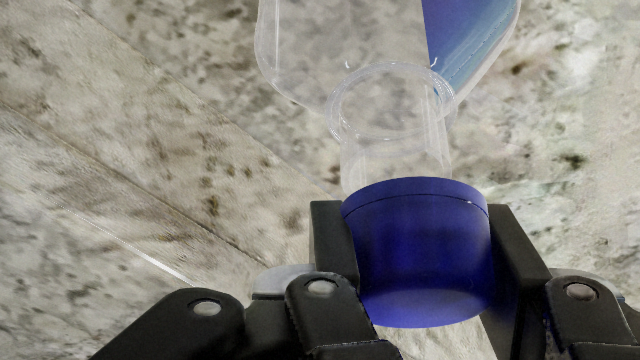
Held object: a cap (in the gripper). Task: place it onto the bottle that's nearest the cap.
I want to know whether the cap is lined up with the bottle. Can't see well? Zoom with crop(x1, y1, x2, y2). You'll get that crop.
crop(270, 70, 540, 340)
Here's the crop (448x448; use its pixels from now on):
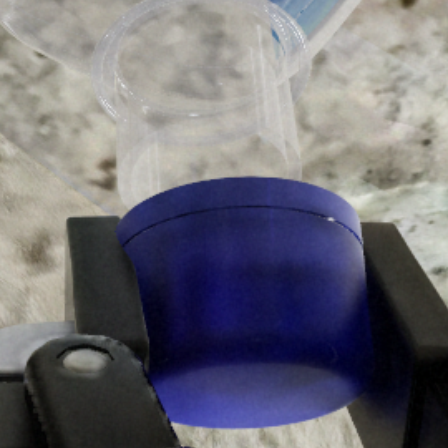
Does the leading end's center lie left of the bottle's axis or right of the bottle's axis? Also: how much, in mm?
right, 2.9 mm
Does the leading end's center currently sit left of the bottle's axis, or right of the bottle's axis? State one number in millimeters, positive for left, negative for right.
-2.9
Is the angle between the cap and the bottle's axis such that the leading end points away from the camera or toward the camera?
toward
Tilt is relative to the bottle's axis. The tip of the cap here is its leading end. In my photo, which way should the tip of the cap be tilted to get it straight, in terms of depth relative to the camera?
Away from the camera
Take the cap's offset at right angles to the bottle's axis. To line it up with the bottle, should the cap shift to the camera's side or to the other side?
the other side
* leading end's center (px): (235, 232)
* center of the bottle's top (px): (209, 180)
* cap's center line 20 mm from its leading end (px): (246, 382)
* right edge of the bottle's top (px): (303, 171)
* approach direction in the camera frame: [0.00, -0.76, 0.65]
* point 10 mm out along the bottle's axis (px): (214, 237)
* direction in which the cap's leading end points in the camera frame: [-0.01, -0.88, 0.47]
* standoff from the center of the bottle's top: 12.4 mm
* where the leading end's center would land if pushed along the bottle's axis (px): (228, 160)
